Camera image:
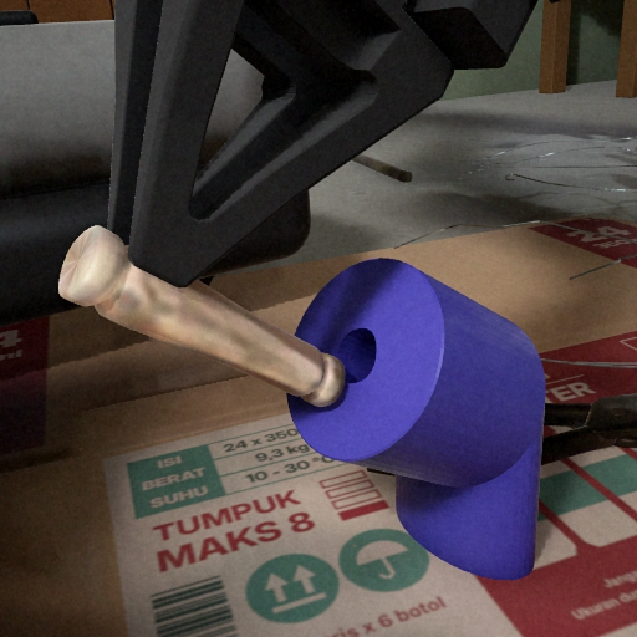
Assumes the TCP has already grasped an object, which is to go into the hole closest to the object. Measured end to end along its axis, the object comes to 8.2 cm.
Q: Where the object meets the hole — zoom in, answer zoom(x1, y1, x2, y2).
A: zoom(180, 270, 440, 530)
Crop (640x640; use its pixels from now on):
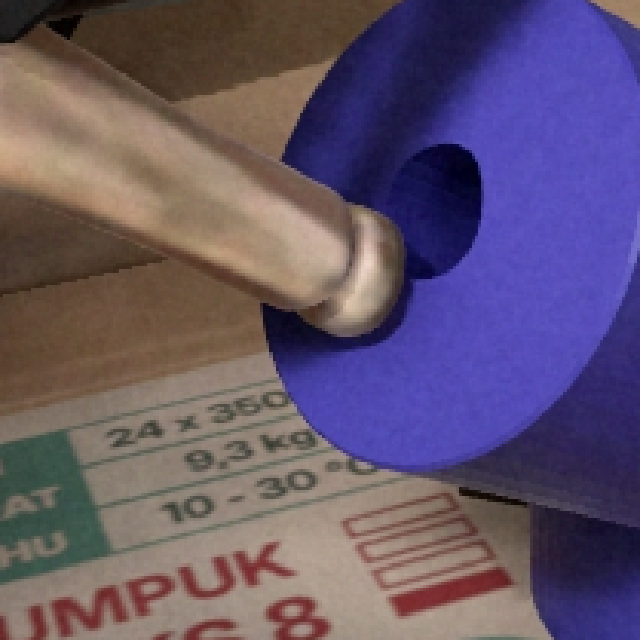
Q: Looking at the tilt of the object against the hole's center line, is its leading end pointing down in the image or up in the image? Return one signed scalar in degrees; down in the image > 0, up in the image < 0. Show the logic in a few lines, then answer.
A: Leading end at (362, 277)
50 mm back along its center line: (35, 116)
If it were straight, that would be at (11, 160)
The difference has a component of 49.1 px up in the image
At about 10.21 px/mm, that's 49.1 / 10.21 = 4.8 mm
Its tail end leans asin(4.8 / 50) = 6° that way, so its leading end points down in the image
So: 6
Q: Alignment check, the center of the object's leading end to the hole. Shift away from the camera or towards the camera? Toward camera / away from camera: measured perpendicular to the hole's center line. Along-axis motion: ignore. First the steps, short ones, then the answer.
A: Leading end at (362, 277), hole at (432, 210)
Gap along the axis ≈ 2.2 mm
Pushed straight in, it lands at (375, 281)
Its miss has a component of 29.8 px away from the camera
Scale that way ≈ 5.97 px/mm
Offset = 29.8 / 5.97 = 5.0 mm
So: Towards
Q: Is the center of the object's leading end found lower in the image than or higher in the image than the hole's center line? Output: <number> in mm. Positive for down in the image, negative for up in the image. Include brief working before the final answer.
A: Leading end at (362, 277), hole at (432, 210)
Gap along the axis ≈ 2.2 mm
Pushed straight in, it lands at (375, 281)
Its miss has a component of 85.9 px down in the image
Scale that way ≈ 8.53 px/mm
Offset = 85.9 / 8.53 = 10.1 mm
So: 10.1
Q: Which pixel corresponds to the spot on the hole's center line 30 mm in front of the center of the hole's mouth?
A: (243, 137)
